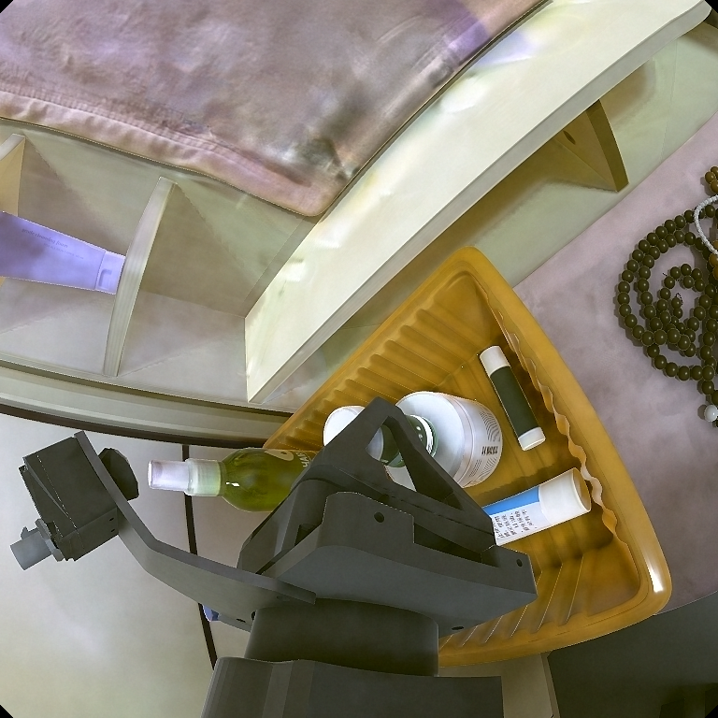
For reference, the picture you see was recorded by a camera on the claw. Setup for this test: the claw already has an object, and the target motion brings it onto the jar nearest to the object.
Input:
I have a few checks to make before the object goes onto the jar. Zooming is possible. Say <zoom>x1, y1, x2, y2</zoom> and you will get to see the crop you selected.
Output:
<zoom>320, 380, 440, 500</zoom>
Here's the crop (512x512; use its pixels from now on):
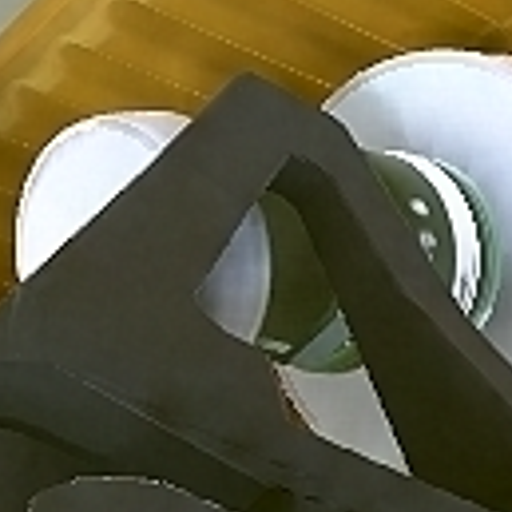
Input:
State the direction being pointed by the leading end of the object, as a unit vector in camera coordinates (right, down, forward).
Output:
[0.72, 0.07, 0.69]
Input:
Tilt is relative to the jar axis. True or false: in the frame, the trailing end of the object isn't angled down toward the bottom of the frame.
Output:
False
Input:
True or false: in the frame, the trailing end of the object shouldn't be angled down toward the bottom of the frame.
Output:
True
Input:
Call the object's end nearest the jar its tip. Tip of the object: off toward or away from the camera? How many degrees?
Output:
Away, 3°
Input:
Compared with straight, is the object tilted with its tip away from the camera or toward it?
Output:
It's tilted with its tip away from the camera.
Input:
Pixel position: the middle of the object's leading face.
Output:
(166, 252)
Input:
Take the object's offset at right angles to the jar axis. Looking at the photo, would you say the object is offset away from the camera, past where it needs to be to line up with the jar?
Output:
No
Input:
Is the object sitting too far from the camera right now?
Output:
No
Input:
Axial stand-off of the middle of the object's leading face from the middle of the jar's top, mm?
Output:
18.1 mm
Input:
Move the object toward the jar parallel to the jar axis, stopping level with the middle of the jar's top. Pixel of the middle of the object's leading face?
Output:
(278, 259)
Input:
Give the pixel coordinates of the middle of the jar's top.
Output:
(268, 258)
